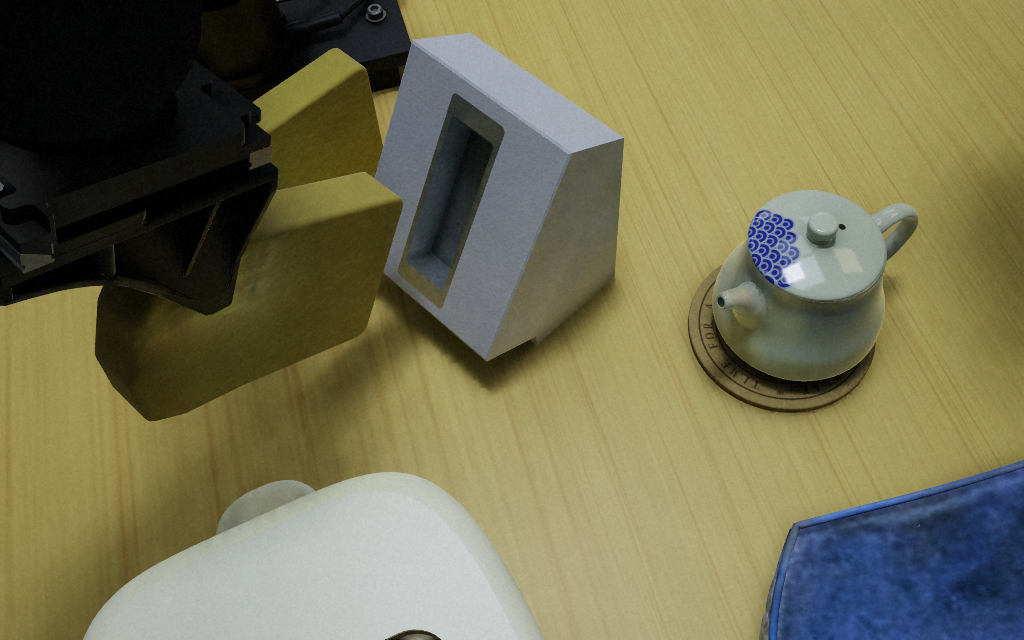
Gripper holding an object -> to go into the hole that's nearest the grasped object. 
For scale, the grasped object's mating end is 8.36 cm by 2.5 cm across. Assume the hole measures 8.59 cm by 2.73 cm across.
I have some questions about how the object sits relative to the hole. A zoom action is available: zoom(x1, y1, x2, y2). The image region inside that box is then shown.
zoom(0, 0, 540, 540)
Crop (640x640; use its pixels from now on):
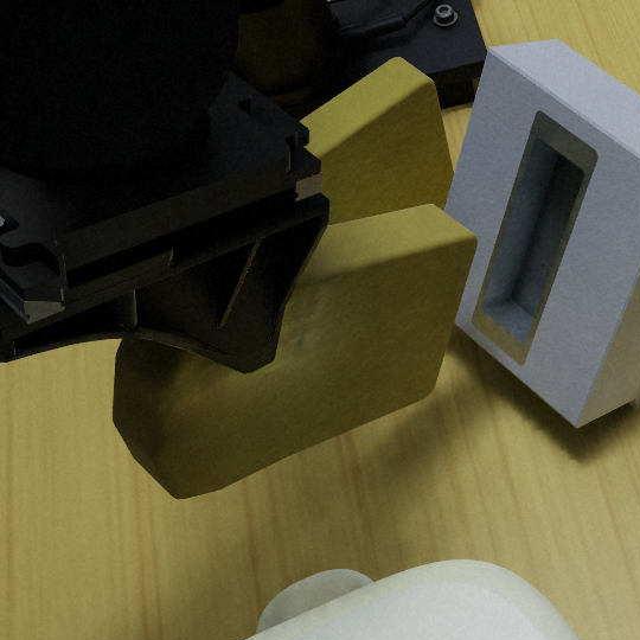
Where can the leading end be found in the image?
(436, 301)
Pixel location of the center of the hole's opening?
(529, 245)
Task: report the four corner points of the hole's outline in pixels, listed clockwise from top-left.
(535, 135), (585, 172), (524, 345), (481, 309)
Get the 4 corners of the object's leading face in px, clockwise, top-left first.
(437, 205), (481, 237), (435, 391), (395, 359)
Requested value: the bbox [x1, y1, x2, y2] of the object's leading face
[395, 205, 481, 391]
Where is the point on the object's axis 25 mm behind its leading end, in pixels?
(391, 317)
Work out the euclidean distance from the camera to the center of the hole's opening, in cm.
46.4 cm
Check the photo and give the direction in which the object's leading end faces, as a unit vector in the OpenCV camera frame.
[0.59, -0.30, 0.75]
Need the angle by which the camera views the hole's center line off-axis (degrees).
45°
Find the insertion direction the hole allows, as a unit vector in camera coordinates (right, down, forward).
[0.63, -0.30, 0.72]
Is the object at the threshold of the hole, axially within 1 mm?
no
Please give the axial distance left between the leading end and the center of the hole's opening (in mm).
29.3 mm
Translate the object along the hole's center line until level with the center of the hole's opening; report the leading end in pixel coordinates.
(486, 284)
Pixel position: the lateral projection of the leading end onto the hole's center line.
(479, 261)
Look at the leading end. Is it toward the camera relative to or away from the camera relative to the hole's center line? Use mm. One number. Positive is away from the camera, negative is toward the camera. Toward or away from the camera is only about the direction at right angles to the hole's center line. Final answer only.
32.4
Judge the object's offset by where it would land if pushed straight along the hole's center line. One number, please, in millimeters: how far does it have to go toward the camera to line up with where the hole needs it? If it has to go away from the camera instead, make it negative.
+32.4 mm
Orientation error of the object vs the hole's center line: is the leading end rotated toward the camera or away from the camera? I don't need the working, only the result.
away
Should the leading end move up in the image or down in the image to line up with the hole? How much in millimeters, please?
up, 10.2 mm
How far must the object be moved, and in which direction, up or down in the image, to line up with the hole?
10.2 mm up
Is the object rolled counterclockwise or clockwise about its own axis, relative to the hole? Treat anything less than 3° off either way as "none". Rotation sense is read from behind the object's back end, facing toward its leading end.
none
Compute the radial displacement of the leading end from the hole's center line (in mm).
33.9 mm
